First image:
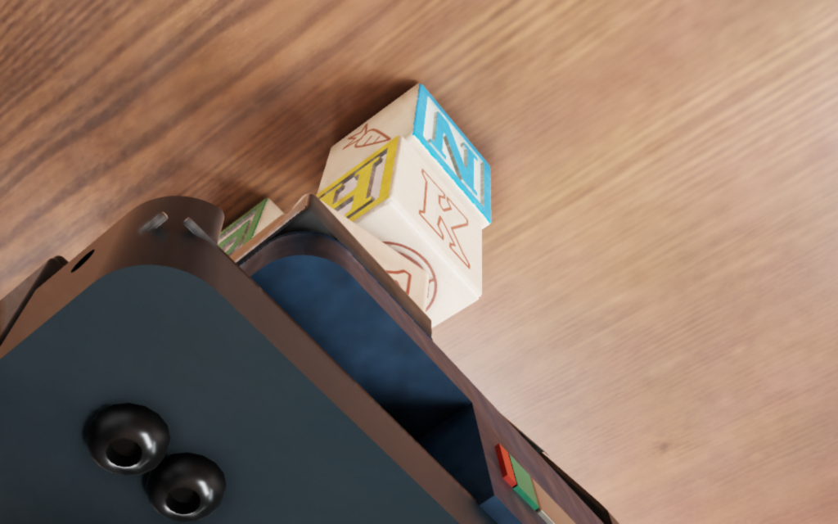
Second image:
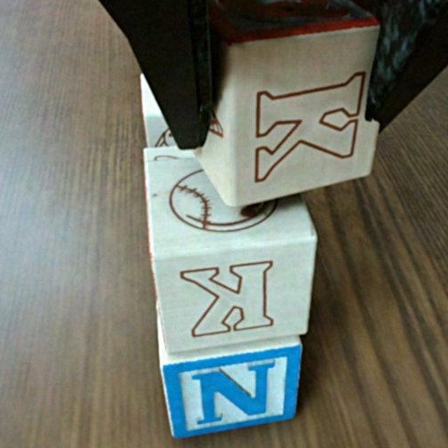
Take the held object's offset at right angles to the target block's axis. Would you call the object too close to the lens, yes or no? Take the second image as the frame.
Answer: No
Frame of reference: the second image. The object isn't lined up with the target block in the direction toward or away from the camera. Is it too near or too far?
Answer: Too far
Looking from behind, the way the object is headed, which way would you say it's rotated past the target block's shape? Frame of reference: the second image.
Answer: Counterclockwise.
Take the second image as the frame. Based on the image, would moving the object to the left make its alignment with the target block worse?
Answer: No
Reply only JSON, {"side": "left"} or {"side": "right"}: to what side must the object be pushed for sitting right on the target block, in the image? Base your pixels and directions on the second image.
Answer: {"side": "left"}
